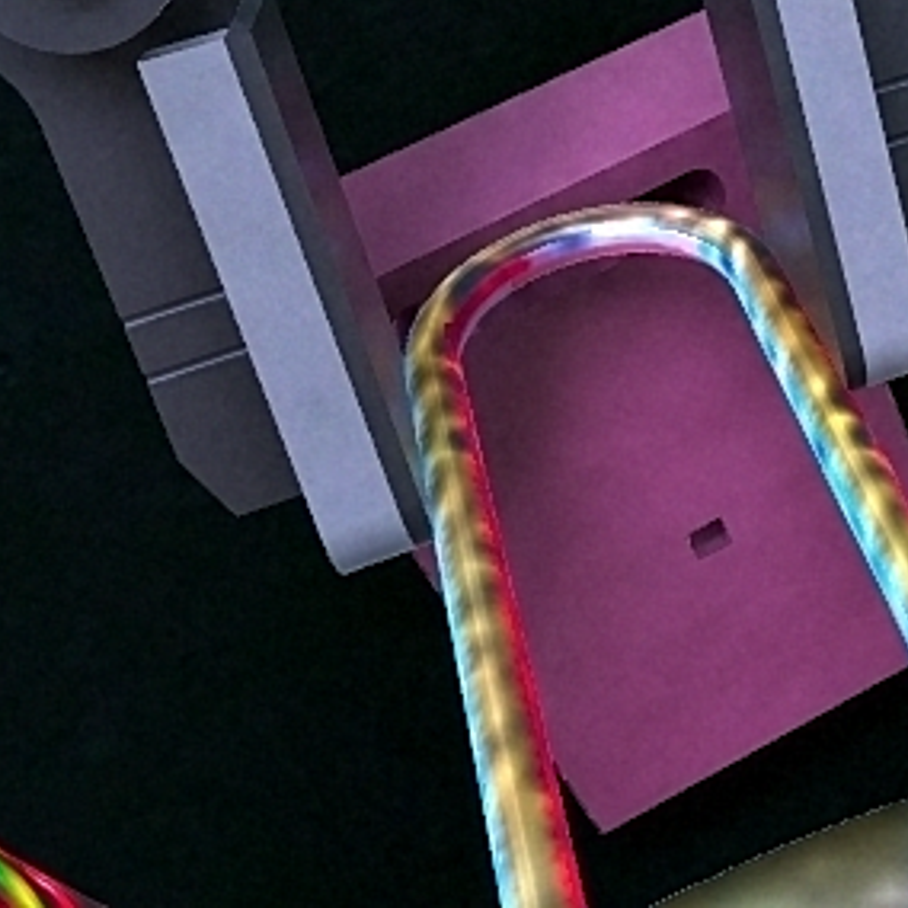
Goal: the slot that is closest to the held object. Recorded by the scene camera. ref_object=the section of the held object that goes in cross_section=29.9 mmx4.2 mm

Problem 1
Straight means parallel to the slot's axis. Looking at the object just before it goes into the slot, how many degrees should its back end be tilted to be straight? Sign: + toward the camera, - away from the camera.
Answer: +2°

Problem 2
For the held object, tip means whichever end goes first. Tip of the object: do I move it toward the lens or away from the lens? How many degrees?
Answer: Away from the lens, 2°

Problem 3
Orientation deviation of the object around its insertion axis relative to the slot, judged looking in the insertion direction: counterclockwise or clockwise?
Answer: clockwise

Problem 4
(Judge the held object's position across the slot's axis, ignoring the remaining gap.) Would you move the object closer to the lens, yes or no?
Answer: No

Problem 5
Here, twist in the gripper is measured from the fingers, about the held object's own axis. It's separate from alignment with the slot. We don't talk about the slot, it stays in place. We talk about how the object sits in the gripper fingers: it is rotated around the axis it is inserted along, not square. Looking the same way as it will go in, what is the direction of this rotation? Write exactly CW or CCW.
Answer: CW

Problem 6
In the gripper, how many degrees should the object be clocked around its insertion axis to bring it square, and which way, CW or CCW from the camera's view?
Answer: 2° CCW
